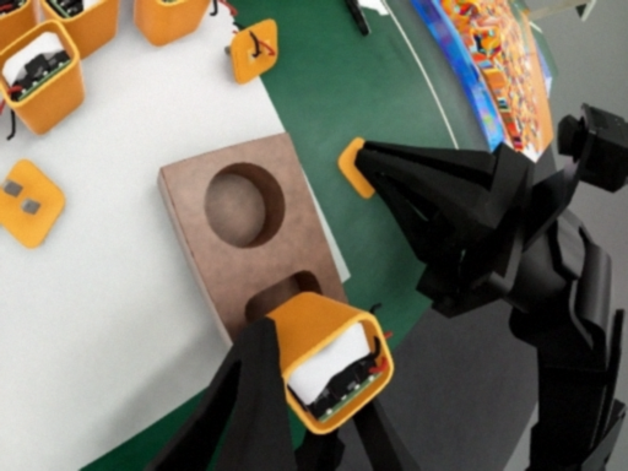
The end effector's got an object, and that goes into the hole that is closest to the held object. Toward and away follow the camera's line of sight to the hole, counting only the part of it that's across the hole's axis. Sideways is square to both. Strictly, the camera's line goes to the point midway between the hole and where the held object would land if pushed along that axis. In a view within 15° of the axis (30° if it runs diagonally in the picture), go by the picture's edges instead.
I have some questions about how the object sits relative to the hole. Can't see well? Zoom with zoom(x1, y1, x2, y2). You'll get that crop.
zoom(150, 230, 390, 470)
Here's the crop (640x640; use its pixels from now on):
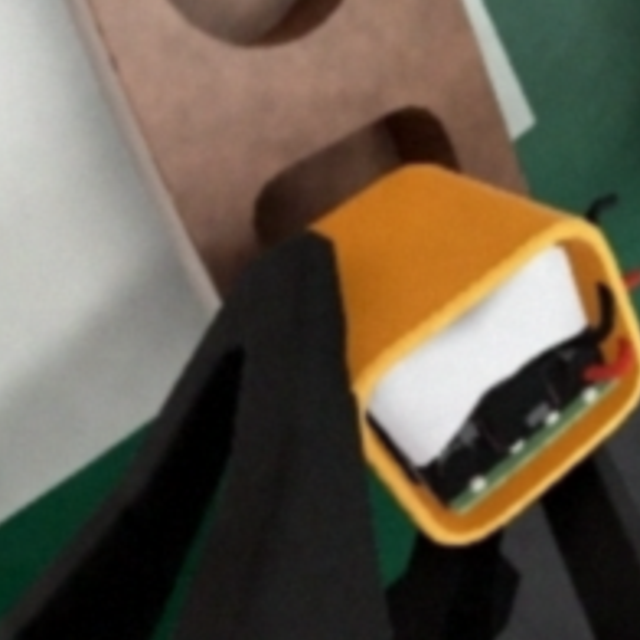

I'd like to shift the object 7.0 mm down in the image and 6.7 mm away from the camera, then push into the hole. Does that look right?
Not yet. That move goes the wrong way. Tilt the object's tail end 7.0° up in the image, pivoting on its leading end. Turn it 6.6° clockwise, as seen from its tail end. Move the object 7.0 mm up in the image and 6.7 mm away from the camera. Then push it straight in.

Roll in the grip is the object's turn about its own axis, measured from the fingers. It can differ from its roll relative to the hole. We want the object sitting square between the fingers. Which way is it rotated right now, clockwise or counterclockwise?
Right now it's rotated clockwise, by 29.2°.

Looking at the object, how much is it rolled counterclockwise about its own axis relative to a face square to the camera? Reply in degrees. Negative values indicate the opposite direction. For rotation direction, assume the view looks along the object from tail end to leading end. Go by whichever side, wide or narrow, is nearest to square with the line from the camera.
-17.3
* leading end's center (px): (379, 286)
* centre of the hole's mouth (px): (378, 235)
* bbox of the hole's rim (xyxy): [253, 107, 484, 361]
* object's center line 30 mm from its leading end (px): (499, 380)
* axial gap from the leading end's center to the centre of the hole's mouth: 17.0 mm
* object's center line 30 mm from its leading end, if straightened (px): (513, 351)
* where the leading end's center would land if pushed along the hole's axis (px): (327, 258)
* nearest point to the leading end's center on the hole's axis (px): (435, 257)
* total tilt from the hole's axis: 7.0°
